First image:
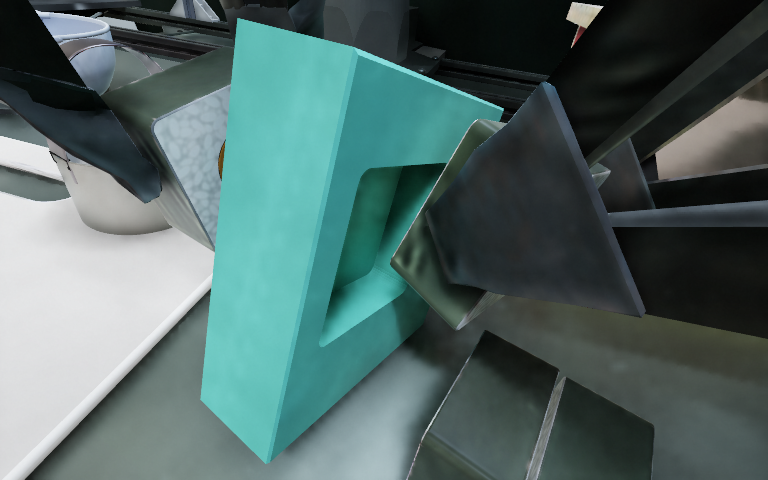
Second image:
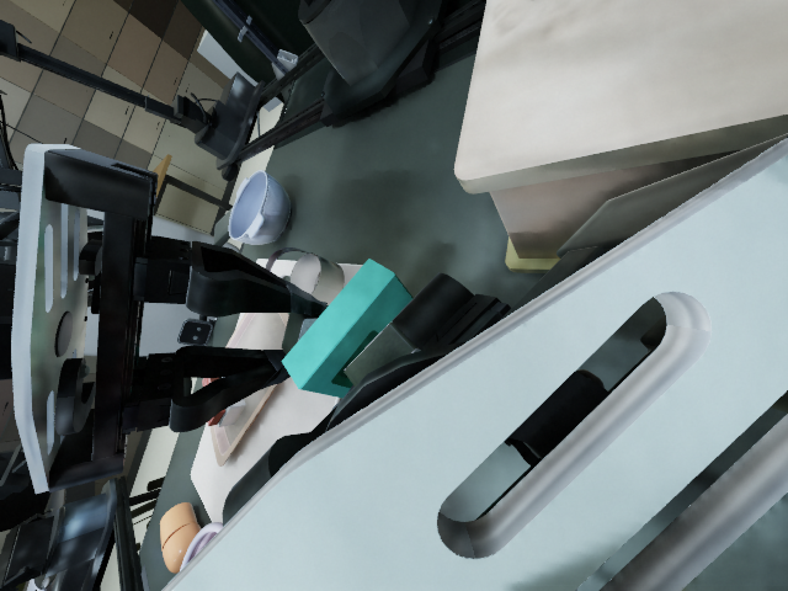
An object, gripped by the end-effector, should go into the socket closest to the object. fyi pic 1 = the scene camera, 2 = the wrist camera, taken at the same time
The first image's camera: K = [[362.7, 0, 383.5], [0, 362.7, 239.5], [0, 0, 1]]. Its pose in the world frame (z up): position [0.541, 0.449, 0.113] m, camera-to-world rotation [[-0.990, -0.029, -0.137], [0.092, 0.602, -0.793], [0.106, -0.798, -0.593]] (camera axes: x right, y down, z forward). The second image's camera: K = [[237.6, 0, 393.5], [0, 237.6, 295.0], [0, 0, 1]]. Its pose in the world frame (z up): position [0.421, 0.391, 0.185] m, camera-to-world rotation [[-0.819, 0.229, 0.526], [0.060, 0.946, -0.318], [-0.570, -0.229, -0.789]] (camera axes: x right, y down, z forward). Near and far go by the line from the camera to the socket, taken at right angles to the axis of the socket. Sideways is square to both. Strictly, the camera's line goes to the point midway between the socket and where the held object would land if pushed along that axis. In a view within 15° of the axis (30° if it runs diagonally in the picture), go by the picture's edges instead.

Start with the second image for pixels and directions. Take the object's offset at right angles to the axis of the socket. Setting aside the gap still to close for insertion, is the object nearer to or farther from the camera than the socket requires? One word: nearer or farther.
nearer

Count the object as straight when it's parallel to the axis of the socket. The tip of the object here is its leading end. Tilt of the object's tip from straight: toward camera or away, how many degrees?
Toward, 14°

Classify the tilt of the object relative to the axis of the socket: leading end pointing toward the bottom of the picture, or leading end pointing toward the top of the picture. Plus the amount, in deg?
5° up

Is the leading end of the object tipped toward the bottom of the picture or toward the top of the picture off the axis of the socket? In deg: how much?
5° up

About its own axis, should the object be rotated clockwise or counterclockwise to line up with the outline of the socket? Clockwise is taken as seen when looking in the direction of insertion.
Clockwise

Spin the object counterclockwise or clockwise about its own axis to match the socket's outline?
Clockwise
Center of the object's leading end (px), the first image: (463,193)
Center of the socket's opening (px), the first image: (390,247)
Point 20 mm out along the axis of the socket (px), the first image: (466,286)
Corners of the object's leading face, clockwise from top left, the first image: (466,114), (534,126), (461,238), (384,266)
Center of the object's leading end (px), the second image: (378,347)
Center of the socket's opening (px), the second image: (368,363)
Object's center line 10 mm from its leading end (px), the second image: (389,360)
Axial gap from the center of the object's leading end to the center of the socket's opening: 8.3 mm
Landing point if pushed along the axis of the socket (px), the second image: (369,340)
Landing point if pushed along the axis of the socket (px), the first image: (433,181)

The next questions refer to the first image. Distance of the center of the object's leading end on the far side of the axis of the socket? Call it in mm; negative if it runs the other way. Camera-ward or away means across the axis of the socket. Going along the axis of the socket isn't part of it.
+7.7
